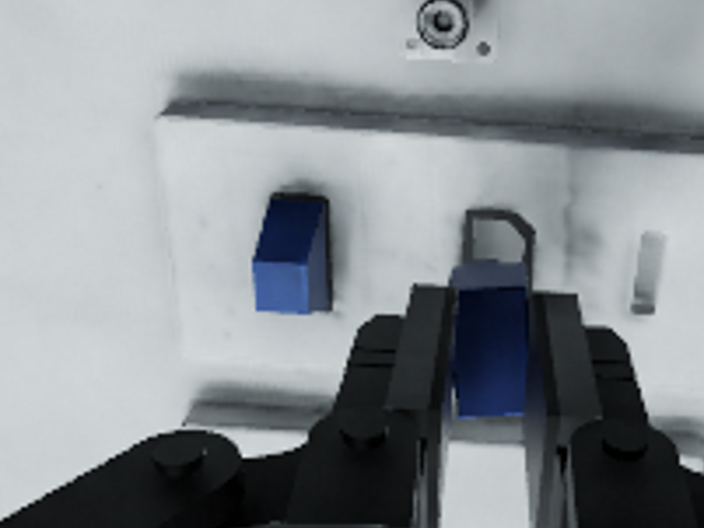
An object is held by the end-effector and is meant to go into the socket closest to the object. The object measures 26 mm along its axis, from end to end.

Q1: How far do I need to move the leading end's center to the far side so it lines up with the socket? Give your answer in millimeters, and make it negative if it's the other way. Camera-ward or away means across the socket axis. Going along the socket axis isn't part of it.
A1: -2.3
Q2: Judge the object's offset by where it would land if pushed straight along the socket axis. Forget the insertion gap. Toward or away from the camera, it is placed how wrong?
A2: Too far away from the camera
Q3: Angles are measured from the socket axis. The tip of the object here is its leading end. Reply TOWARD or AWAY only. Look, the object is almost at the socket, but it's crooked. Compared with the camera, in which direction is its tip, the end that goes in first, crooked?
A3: AWAY
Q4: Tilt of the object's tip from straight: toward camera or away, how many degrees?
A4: Away, 9°
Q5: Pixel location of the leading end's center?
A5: (495, 306)
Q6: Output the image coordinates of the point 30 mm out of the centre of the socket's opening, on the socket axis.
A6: (491, 340)
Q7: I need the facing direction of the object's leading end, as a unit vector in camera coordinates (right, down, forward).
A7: [0.00, -0.33, 0.94]
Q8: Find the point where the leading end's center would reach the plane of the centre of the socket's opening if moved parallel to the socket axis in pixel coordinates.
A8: (497, 277)
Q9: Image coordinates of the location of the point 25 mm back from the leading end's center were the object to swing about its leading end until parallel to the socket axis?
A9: (489, 377)
